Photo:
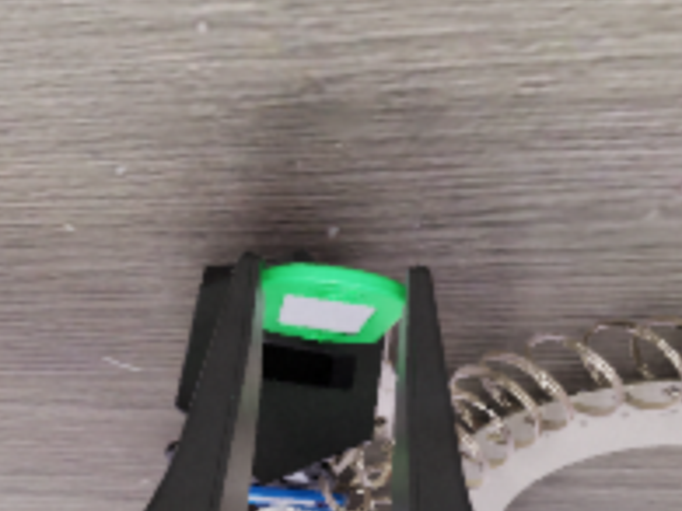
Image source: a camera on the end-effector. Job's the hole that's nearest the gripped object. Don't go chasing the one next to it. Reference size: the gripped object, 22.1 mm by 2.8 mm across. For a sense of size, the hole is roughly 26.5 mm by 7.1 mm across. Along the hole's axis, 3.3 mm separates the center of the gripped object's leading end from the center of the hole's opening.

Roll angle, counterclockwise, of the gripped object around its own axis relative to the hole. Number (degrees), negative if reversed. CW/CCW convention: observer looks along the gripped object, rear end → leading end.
+2
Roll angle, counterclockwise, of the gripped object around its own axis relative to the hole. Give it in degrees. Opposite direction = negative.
+2
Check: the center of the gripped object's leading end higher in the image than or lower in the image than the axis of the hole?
Higher
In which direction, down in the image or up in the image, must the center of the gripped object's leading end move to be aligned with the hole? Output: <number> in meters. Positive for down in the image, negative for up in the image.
+0.0052
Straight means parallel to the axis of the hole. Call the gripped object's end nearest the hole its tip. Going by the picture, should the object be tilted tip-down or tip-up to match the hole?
tip-up
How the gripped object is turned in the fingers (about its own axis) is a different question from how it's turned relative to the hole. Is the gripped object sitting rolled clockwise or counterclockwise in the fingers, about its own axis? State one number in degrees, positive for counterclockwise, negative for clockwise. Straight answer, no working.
-2
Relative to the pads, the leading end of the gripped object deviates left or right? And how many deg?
6° left
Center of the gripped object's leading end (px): (313, 332)
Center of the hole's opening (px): (284, 362)
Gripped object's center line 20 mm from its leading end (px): (323, 313)
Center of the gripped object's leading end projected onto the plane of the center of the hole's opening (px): (311, 332)
